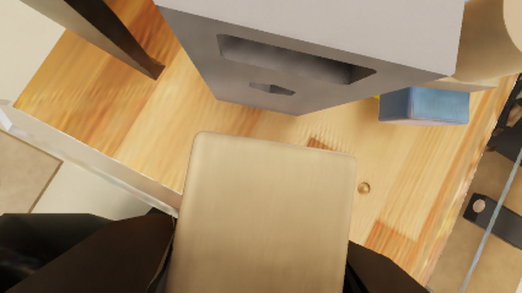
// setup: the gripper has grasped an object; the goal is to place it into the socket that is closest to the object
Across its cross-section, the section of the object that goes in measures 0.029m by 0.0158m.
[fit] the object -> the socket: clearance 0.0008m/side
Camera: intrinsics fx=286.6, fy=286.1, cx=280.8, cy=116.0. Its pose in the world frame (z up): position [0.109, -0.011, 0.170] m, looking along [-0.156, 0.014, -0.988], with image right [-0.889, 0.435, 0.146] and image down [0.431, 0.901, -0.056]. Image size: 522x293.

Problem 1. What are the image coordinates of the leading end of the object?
(276, 143)
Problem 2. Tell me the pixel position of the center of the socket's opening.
(292, 63)
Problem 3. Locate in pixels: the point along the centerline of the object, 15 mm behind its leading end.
(263, 221)
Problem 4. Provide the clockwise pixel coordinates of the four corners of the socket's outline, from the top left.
(215, 31), (381, 70), (345, 85), (221, 57)
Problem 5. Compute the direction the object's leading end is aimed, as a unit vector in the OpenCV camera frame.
[0.15, -0.98, 0.13]
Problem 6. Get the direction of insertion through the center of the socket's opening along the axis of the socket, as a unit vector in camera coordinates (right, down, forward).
[0.19, -0.98, 0.08]
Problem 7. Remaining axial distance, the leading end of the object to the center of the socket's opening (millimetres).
16.8 mm
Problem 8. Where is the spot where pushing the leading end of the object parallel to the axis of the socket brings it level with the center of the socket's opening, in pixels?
(291, 60)
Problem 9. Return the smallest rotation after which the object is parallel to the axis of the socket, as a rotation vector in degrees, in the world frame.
[-3, 2, -1]
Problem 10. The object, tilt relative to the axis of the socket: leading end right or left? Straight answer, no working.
Left
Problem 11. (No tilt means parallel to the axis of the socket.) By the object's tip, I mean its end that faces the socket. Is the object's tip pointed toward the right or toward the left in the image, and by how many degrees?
Toward the left, 2°
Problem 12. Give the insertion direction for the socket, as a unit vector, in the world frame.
[-0.60, -0.80, 0.00]
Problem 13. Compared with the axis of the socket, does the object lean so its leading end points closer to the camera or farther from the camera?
Farther
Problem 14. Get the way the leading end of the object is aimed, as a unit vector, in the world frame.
[-0.58, -0.81, -0.05]
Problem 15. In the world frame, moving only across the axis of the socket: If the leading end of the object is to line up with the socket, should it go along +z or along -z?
-z
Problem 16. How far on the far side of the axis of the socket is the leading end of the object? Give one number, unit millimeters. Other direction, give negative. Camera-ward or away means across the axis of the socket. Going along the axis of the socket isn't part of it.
-2.0
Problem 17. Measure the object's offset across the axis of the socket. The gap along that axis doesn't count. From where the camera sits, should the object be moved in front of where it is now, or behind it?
behind
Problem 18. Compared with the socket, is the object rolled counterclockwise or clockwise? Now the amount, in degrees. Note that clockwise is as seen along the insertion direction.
5° counterclockwise
